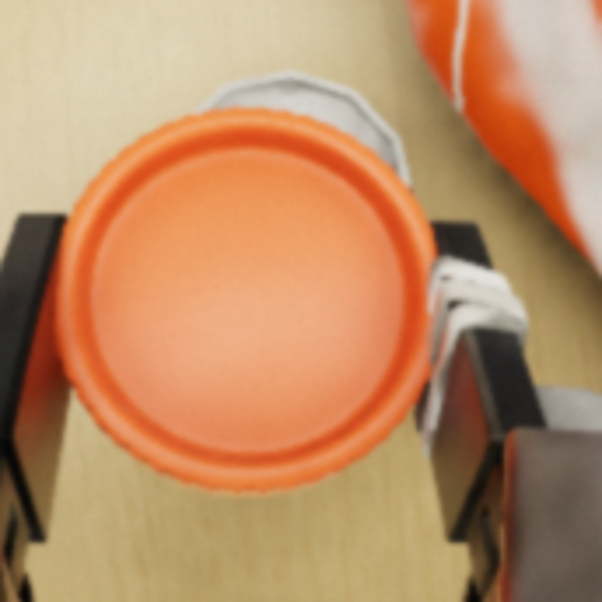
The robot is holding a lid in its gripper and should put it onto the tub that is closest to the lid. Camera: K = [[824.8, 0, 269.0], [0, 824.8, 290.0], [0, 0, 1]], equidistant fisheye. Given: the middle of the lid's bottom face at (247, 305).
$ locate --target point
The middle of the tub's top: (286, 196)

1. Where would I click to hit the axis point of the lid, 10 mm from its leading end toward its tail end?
(249, 286)

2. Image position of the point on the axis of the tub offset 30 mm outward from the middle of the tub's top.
(293, 169)

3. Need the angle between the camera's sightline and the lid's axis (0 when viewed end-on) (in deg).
13 deg

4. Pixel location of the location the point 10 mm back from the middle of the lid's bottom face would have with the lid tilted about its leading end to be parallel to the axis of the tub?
(246, 305)

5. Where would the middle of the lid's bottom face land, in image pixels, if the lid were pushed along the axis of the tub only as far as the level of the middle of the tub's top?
(249, 303)

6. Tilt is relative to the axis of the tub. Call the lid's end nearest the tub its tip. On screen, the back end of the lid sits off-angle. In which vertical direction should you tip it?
Down

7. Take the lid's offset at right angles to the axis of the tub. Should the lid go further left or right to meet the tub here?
right

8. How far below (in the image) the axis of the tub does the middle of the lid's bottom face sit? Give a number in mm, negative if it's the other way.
18.7
